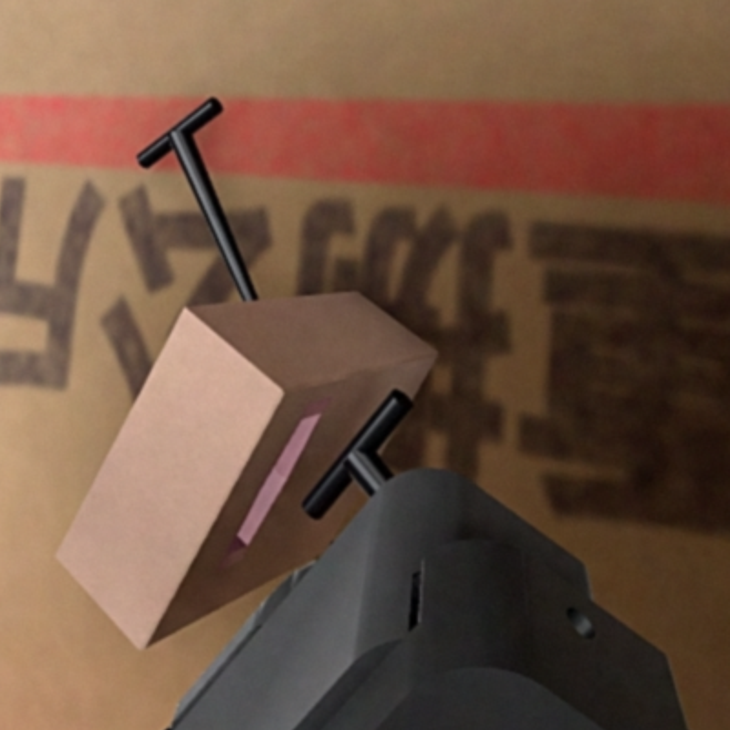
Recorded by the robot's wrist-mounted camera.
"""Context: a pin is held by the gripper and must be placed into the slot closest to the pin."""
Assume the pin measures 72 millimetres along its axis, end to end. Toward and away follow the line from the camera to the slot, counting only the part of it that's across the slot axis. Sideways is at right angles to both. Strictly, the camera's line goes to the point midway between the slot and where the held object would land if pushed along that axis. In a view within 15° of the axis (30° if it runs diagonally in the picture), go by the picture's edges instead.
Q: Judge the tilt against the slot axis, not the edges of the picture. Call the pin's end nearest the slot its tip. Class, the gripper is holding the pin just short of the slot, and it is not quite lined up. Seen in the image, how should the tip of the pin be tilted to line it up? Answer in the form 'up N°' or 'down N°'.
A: down 10.3°
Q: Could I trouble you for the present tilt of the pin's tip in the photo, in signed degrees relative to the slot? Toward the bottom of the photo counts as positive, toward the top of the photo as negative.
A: -10.3°
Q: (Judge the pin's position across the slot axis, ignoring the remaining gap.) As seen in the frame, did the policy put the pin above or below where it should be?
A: Above
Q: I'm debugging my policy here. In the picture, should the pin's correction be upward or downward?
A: Downward
